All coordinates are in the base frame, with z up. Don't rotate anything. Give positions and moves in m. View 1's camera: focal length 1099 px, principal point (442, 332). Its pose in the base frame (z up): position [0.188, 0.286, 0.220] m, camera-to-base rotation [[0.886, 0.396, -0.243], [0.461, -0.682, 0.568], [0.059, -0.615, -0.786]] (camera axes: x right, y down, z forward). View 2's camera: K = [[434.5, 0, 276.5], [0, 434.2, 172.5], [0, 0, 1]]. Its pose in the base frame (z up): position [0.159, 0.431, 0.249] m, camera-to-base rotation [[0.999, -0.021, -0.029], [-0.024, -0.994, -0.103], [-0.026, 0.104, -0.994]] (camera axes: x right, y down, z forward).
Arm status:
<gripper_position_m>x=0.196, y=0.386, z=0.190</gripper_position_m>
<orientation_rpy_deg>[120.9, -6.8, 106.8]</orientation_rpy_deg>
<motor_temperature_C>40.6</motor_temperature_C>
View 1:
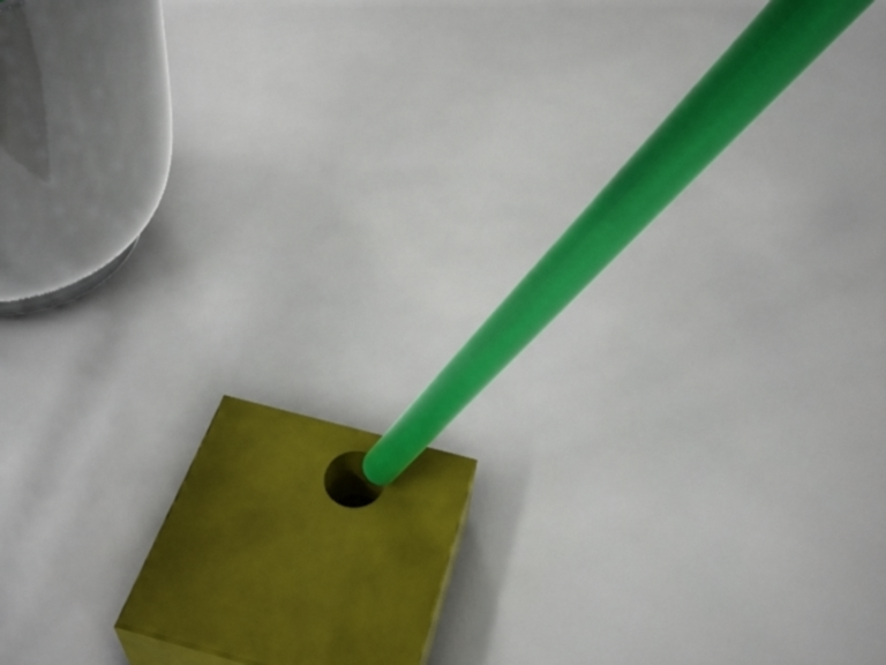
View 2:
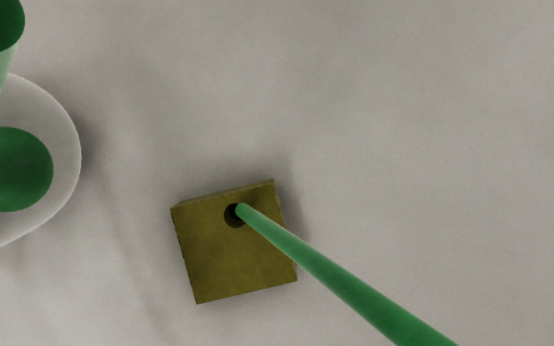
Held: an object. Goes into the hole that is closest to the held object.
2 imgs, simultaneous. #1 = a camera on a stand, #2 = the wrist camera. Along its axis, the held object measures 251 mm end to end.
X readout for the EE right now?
0.196
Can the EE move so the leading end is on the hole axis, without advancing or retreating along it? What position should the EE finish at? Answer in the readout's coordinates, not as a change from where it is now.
x=0.192, y=0.383, z=0.190
